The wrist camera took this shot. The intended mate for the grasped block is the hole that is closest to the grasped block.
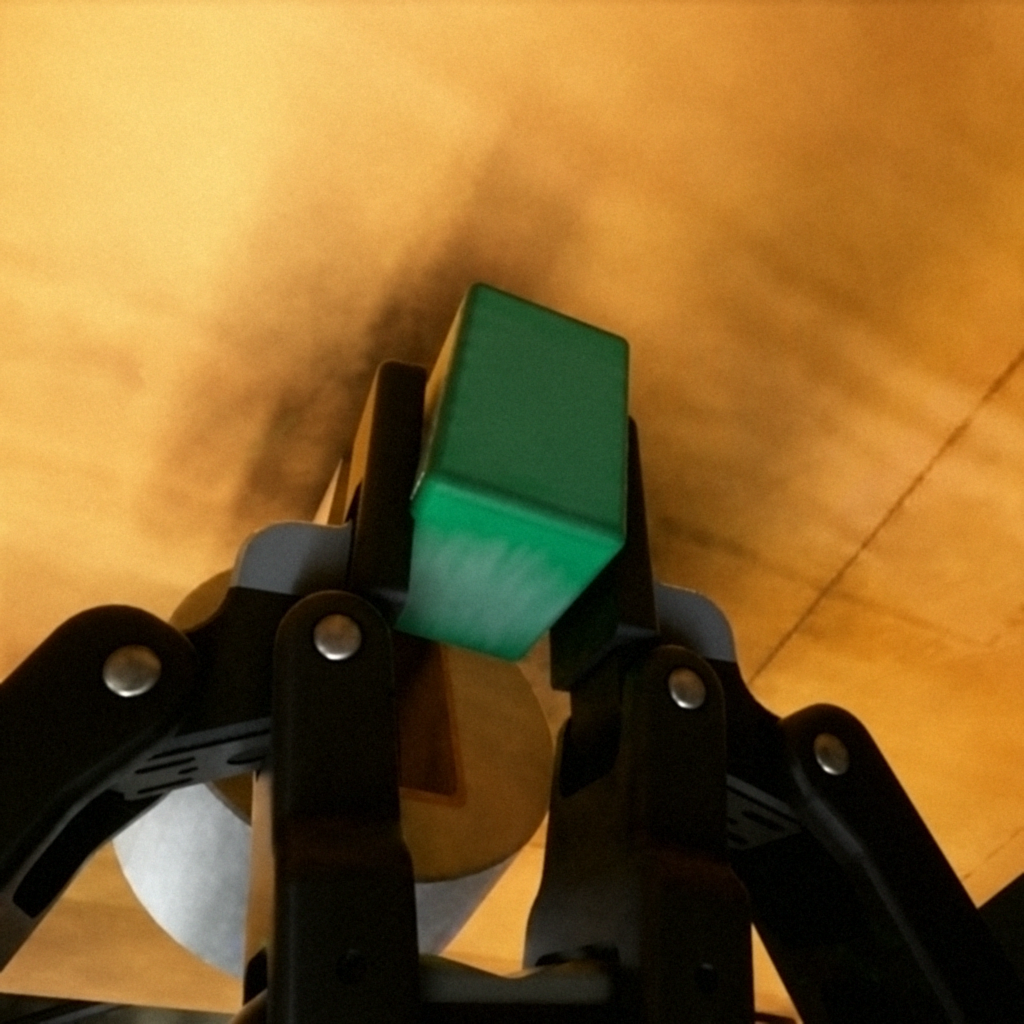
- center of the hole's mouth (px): (376, 688)
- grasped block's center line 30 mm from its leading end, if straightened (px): (546, 387)
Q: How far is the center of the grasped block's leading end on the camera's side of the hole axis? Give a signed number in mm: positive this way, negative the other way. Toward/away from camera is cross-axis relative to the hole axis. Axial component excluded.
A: -0.3
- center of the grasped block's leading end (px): (459, 542)
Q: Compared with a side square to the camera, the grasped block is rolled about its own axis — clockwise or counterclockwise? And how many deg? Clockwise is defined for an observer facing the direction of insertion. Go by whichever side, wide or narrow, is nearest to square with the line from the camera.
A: counterclockwise, 16°
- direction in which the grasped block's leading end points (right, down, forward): [-0.36, 0.55, 0.75]
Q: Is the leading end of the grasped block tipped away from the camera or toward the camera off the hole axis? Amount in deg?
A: away, 24°
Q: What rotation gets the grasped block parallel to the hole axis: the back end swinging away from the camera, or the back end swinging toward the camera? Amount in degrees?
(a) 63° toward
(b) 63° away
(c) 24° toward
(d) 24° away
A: d
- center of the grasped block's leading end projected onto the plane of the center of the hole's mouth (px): (377, 688)
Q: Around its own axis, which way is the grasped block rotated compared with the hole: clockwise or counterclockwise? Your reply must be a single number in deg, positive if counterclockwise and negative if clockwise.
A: -6
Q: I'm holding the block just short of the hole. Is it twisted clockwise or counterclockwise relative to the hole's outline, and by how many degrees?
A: Clockwise, 6 degrees.
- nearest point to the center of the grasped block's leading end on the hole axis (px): (458, 542)
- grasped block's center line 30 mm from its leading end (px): (527, 426)
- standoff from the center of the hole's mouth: 34.9 mm
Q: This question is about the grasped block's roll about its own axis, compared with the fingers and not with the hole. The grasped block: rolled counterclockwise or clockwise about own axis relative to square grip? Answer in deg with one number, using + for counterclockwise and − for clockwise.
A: -7
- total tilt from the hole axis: 24°
